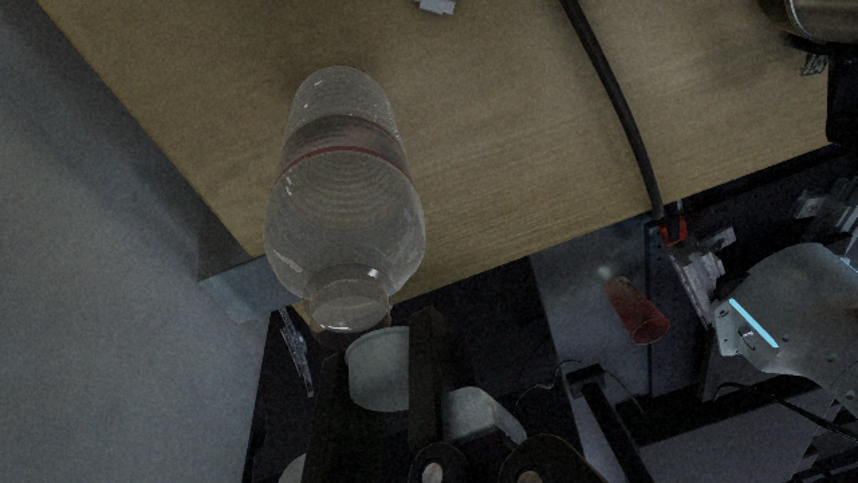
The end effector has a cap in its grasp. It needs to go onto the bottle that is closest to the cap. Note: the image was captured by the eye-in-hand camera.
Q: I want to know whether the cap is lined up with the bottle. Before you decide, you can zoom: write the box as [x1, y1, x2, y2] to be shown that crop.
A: [270, 170, 540, 440]
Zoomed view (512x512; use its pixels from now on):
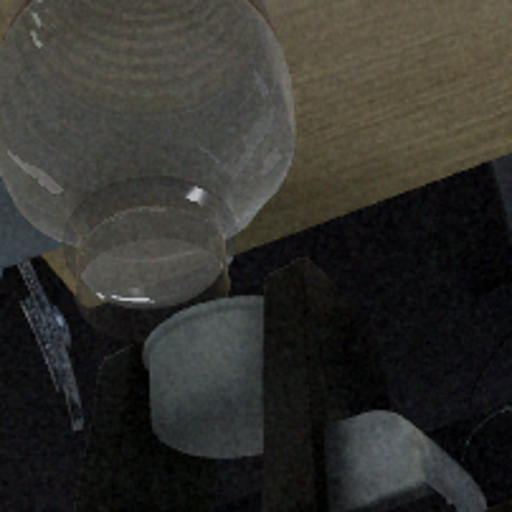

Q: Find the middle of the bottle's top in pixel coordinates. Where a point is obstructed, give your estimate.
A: (153, 260)

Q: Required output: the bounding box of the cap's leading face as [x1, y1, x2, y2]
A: [143, 294, 328, 389]

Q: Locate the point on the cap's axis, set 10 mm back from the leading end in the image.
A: (243, 407)

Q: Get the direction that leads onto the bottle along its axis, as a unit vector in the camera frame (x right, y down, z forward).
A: [-0.18, -0.60, 0.78]

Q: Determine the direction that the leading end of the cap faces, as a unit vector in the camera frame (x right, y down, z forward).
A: [-0.14, -0.72, 0.68]

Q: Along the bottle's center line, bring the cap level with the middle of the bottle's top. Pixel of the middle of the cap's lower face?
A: (224, 252)

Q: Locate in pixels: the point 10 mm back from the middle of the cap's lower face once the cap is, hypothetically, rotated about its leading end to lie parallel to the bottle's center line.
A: (245, 402)

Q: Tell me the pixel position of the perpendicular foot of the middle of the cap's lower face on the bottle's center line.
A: (156, 356)

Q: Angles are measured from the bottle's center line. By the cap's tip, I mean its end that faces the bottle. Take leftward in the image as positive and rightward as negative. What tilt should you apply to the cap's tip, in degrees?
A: 2°

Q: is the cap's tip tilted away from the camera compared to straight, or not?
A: no

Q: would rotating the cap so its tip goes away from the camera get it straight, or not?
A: yes
